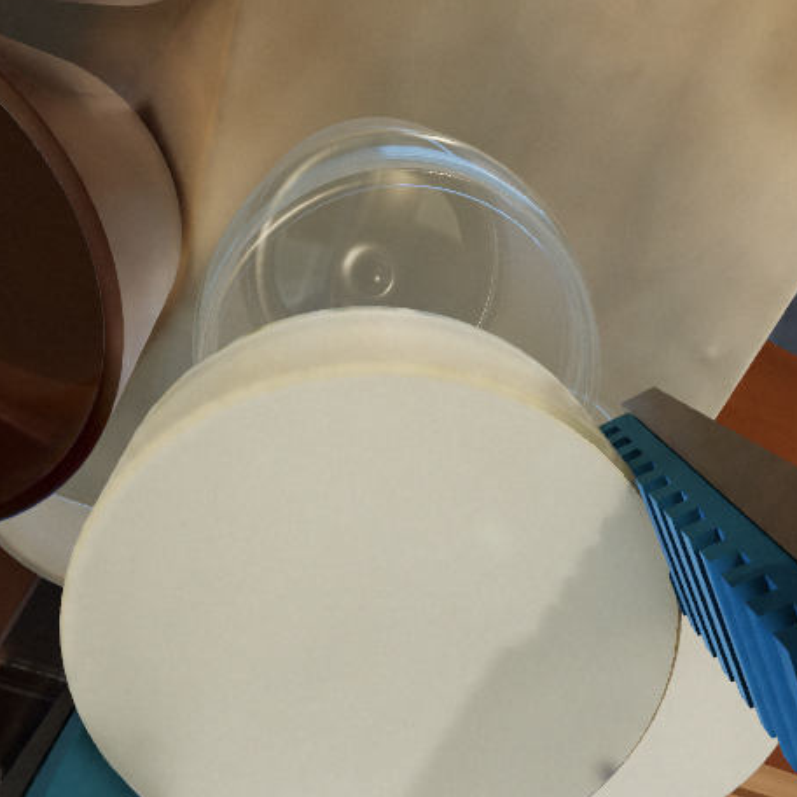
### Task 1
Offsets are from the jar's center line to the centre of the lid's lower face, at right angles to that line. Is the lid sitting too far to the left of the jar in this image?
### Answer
Yes
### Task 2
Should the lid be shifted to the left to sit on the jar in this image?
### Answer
No
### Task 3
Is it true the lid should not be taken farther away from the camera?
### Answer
Yes
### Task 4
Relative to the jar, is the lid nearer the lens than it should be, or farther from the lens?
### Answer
Farther
